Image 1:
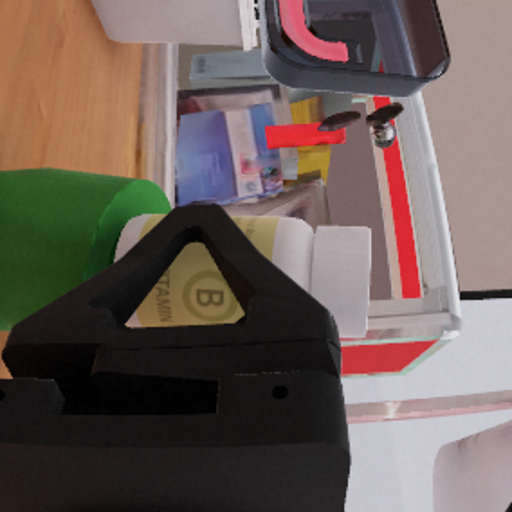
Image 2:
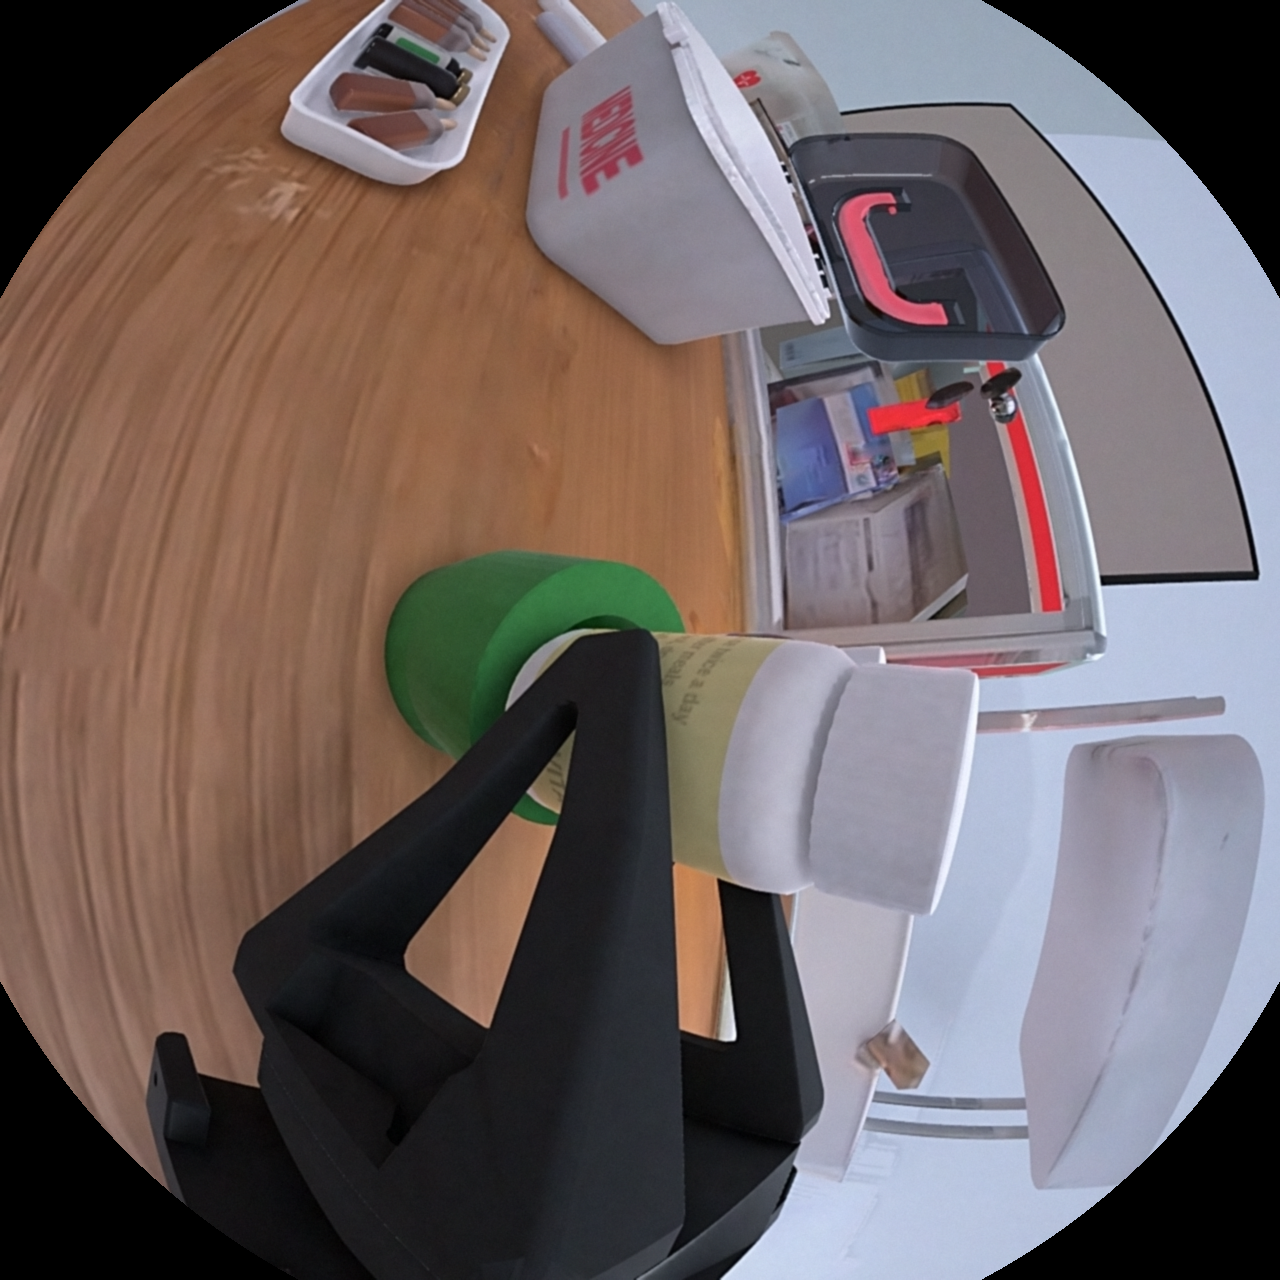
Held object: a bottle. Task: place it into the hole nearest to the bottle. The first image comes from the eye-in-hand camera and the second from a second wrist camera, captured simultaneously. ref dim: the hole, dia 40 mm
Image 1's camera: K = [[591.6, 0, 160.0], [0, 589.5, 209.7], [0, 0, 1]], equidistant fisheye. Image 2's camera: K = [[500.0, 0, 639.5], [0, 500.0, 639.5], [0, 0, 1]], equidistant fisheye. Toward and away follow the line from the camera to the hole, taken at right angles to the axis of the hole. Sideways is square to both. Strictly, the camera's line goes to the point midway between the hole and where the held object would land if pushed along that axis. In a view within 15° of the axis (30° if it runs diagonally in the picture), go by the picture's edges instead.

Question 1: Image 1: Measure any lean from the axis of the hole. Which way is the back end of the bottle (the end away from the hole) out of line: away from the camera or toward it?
Away from the camera
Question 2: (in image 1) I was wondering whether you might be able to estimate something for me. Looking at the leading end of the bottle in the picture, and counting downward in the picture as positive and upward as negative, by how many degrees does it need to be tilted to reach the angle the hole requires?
-8°
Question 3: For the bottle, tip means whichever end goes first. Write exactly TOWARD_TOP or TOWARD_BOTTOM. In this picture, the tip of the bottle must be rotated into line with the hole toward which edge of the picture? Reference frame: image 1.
TOWARD_TOP
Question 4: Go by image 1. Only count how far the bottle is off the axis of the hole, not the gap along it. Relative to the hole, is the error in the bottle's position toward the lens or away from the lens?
Toward the lens
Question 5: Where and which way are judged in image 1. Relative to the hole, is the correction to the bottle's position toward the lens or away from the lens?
Away from the lens
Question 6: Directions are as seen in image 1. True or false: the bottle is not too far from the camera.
True
